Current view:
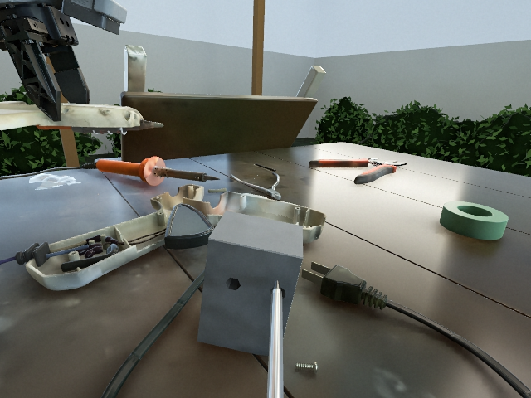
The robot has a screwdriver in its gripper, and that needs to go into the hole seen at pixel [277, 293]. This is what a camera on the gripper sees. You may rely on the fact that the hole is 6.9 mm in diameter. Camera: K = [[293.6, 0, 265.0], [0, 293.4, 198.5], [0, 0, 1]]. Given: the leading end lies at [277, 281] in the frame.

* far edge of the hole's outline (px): [276, 300]
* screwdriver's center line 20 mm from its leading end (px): [276, 316]
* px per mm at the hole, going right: 2.3
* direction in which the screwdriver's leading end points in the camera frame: [0.04, -0.36, 0.93]
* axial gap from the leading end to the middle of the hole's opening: 3 mm
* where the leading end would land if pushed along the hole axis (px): [277, 277]
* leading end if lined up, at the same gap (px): [277, 297]

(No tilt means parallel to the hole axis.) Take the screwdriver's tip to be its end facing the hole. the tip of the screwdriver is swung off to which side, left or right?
left

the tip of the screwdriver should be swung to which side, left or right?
right

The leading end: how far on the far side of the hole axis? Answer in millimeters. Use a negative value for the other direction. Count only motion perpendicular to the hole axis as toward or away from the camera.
-8
